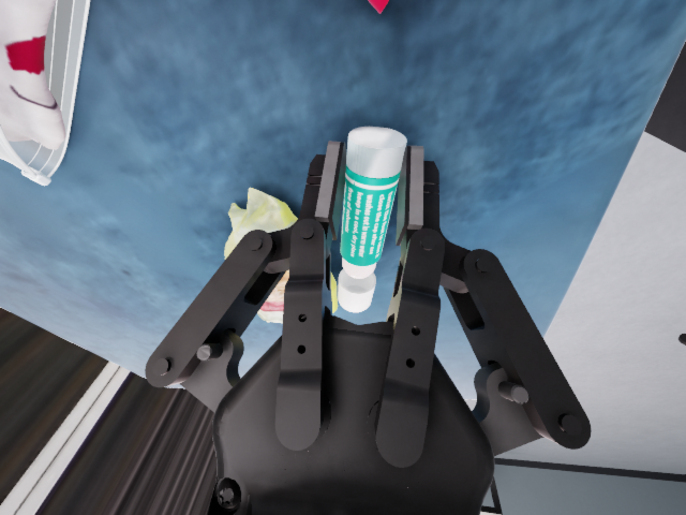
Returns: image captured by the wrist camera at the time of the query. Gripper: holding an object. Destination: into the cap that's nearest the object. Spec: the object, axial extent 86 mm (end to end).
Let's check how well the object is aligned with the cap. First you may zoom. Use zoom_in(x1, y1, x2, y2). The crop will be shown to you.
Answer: zoom_in(250, 180, 450, 380)
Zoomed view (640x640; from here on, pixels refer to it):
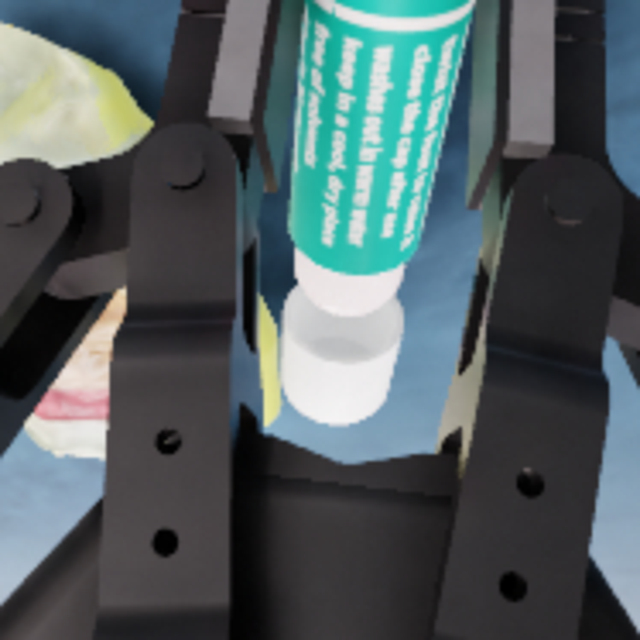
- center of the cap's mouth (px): (343, 314)
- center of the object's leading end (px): (346, 282)
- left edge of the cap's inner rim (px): (291, 307)
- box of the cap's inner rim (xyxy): [291, 275, 395, 357]
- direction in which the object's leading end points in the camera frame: [-0.06, 0.70, 0.72]
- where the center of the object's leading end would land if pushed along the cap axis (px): (343, 307)
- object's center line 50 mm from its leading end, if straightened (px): (372, 81)
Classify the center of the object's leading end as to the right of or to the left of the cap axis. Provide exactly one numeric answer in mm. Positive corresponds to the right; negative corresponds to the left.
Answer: 0
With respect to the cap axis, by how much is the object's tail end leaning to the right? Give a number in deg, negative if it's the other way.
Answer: 0.7
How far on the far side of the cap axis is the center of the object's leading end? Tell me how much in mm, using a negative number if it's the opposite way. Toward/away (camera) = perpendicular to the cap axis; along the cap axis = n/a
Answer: 2
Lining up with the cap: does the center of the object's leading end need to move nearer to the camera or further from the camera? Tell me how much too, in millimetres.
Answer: nearer, 2 mm
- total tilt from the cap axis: 0.7°
